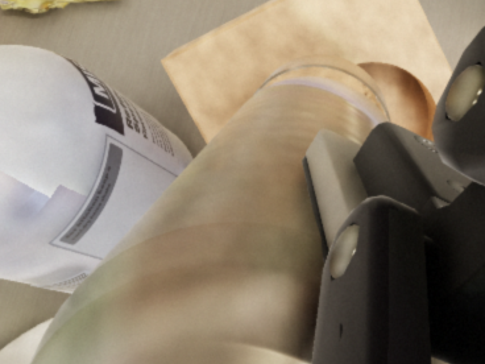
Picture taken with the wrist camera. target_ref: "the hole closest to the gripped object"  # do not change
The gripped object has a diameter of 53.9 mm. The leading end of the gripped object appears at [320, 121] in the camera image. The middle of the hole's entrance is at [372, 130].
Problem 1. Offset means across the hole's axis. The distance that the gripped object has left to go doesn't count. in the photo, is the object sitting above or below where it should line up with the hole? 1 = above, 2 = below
1
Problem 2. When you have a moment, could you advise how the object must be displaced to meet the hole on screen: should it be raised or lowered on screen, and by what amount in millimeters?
Lowered, 6.3 mm
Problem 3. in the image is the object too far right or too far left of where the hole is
too far left
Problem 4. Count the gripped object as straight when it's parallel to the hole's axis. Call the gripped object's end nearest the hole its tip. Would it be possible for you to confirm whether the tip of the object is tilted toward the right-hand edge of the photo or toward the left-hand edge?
It is tilted toward the right-hand edge.
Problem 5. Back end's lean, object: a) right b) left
b
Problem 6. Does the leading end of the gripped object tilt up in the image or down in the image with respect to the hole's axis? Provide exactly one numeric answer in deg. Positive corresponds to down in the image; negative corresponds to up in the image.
1
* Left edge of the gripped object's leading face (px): [252, 121]
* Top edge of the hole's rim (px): [372, 62]
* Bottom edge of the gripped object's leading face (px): [320, 187]
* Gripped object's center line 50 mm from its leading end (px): [312, 152]
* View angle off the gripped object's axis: 12°
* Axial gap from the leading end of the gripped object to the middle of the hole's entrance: 10.5 mm
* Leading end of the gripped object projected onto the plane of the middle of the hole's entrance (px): [319, 115]
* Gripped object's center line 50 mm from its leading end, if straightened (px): [328, 155]
